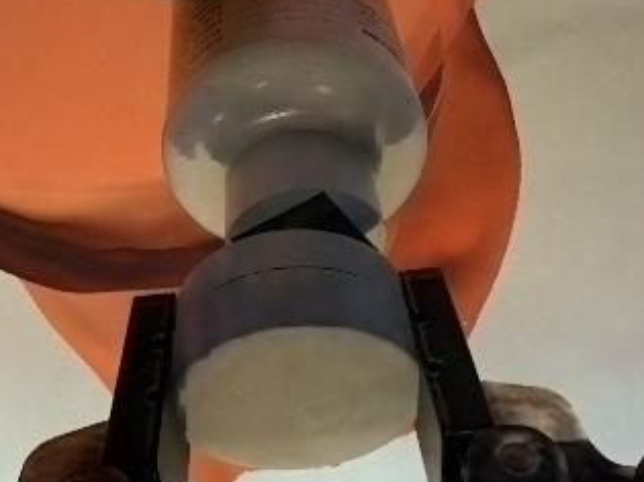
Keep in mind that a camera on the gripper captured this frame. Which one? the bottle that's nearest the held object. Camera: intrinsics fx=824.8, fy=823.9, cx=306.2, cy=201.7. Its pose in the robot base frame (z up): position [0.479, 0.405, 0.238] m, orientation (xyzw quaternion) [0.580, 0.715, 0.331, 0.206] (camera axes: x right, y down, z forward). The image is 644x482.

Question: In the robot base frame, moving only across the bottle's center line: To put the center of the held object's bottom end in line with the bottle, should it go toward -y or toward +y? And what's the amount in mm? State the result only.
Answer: 6 mm +y

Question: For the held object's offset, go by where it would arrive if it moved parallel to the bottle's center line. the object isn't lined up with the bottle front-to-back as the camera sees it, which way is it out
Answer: forward, toward the camera

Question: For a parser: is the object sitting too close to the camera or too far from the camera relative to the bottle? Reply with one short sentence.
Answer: It is too close to the camera.

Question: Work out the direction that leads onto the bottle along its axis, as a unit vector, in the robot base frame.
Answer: [0.00, 0.00, -1.00]

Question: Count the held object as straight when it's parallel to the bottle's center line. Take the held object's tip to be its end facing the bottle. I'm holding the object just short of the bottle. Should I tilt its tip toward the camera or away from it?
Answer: Toward the camera.

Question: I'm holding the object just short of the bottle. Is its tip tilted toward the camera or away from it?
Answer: Away from the camera.

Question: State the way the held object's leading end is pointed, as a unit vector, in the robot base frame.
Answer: [0.03, 0.03, -1.00]

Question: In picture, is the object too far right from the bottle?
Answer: No

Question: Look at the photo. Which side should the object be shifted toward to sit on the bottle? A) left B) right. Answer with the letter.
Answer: B
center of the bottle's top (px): (306, 246)
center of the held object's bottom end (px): (291, 309)
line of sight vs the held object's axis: 51°
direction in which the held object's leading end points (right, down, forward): [-0.07, -0.69, 0.72]
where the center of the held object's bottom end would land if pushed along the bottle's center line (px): (283, 221)
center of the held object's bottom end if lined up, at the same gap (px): (316, 332)
